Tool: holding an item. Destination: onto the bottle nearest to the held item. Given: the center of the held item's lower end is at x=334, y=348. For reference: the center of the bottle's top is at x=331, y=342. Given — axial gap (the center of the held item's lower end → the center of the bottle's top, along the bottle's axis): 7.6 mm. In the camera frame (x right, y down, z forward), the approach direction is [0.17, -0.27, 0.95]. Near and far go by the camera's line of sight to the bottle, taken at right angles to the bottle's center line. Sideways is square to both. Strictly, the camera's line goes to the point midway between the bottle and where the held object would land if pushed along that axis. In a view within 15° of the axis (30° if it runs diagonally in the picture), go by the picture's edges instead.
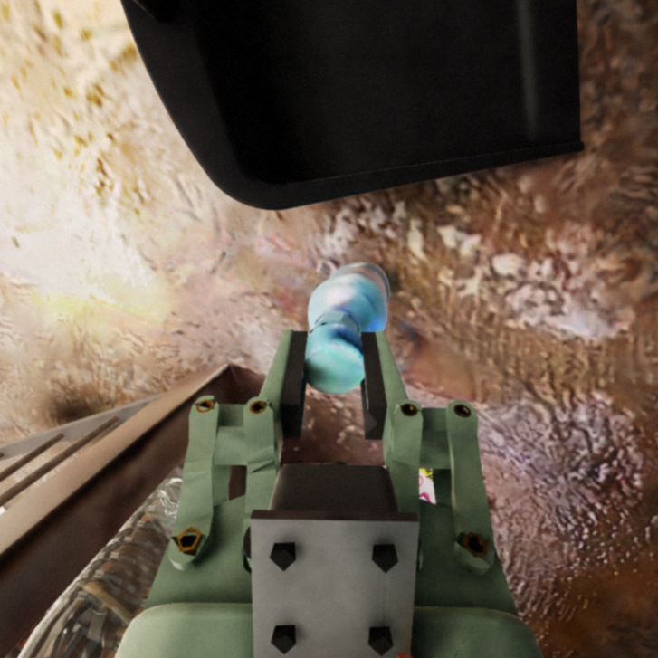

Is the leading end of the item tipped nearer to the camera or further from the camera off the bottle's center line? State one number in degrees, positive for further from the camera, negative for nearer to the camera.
-10
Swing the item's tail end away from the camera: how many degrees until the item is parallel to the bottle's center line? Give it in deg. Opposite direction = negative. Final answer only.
-10
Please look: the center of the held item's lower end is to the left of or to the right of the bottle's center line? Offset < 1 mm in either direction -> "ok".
right
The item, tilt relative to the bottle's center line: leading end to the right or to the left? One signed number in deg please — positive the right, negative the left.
-14
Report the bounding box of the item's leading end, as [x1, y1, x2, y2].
[304, 322, 364, 371]
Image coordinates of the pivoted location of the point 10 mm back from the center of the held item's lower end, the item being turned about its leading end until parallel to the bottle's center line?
x=330, y=355
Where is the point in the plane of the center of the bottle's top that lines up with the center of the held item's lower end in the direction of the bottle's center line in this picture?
x=336, y=343
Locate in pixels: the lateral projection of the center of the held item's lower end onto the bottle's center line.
x=329, y=347
